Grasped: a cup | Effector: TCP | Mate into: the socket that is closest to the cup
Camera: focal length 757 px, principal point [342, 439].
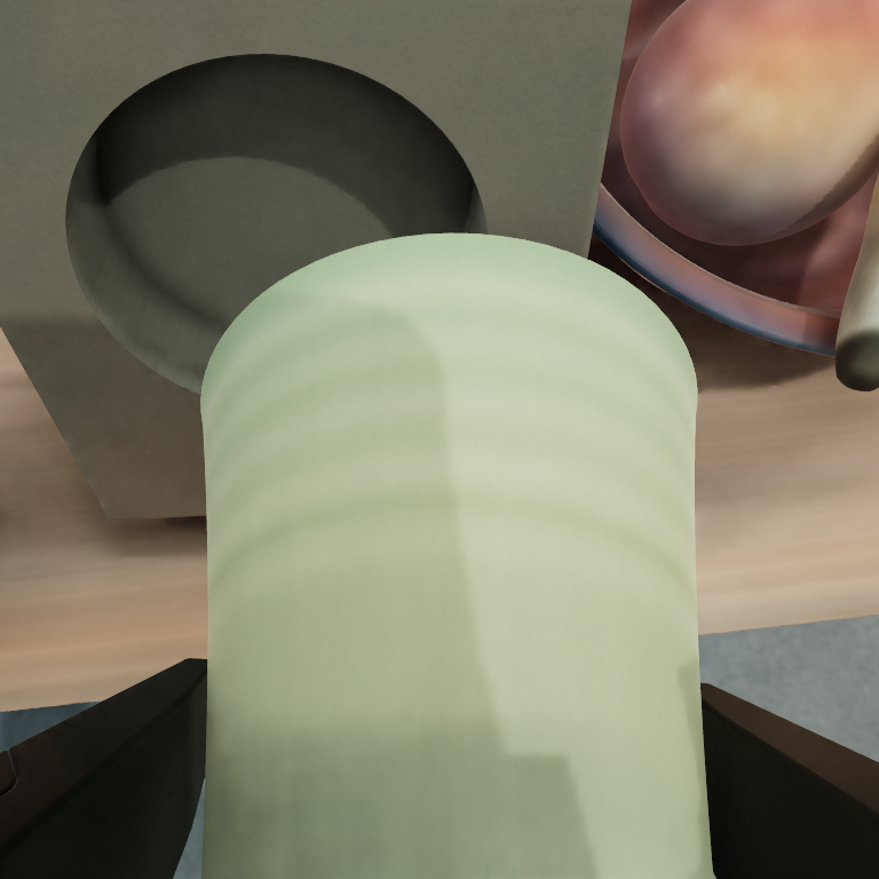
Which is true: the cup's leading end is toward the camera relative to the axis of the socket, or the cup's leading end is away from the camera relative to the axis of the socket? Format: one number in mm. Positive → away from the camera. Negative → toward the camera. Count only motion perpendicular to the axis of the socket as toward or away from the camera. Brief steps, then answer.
Leading end at [439, 433], socket at [279, 269]
Gap along the axis ≈ 38.0 mm
Pushed straight in, it lands at [424, 292]
Its miss has a component of 24.7 px away from the camera
Scale that way ≈ 4.13 px/mm
Offset = 24.7 / 4.13 = 6.0 mm
Answer: 6.0

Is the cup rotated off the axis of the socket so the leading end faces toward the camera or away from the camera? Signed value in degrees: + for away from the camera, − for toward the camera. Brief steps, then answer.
Leading end at [439, 433]
50 mm back along its center line: [444, 735]
If it were straight, that would be at [471, 733]
The difference has a component of 2.5 px away from the camera
At about 3.07 px/mm, that's 2.5 / 3.07 = 0.8 mm
Its tail end leans asin(0.8 / 50) = 1° that way, so its leading end points toward the camera
Answer: -1

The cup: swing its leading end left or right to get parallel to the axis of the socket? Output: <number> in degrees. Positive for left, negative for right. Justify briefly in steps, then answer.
Leading end at [439, 433]
50 mm back along its center line: [444, 735]
If it were straight, that would be at [471, 733]
The difference has a component of 25.8 px left
At about 8.04 px/mm, that's 25.8 / 8.04 = 3.2 mm
Its tail end leans asin(3.2 / 50) = 4° that way, so its leading end points right
Answer: 4

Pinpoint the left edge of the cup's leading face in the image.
[204, 423]

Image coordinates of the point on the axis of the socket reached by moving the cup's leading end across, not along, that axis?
[265, 409]

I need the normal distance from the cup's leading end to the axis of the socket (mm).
29.4 mm
